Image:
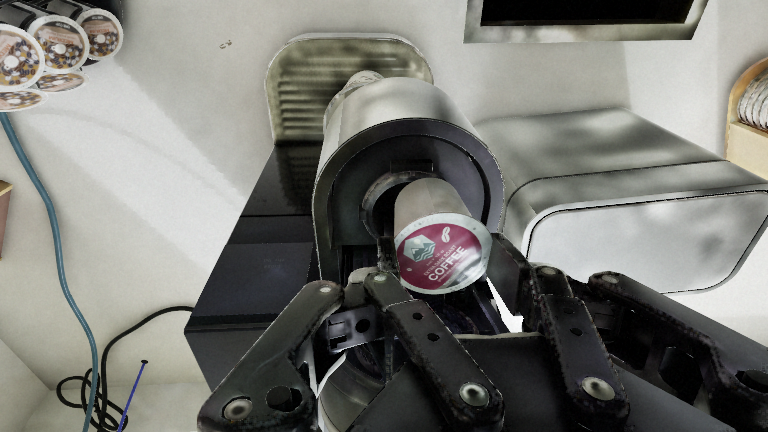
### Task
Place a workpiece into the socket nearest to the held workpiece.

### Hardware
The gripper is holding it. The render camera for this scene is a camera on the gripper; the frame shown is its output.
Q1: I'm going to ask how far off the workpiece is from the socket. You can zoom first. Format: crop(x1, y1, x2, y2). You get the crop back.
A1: crop(290, 120, 500, 330)
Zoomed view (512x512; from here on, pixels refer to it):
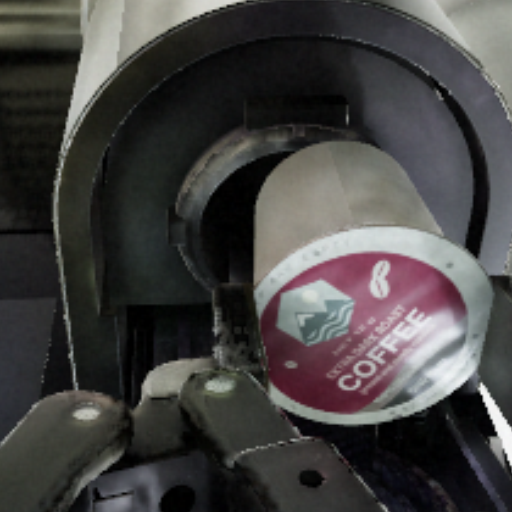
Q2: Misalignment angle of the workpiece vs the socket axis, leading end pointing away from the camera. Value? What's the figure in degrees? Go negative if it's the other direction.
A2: 0
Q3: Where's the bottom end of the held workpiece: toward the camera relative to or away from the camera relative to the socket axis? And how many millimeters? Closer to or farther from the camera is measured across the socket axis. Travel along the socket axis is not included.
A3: Toward, 8.7 mm
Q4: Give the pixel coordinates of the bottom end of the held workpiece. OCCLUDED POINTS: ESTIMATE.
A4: [333, 209]
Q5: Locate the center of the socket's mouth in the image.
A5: [292, 232]
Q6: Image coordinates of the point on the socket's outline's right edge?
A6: [384, 210]
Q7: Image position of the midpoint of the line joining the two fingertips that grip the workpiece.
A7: [361, 318]
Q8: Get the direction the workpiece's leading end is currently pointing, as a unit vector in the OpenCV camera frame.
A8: [-0.05, -0.56, 0.83]
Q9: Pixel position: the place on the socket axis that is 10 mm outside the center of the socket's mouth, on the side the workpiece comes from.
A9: [297, 256]
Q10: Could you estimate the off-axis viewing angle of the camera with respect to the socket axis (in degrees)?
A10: 35 degrees
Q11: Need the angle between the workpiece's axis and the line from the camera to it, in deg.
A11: 34 degrees
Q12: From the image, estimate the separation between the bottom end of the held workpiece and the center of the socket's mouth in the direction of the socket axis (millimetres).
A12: 7.2 mm
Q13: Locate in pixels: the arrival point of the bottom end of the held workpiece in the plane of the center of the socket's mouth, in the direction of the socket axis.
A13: [329, 193]
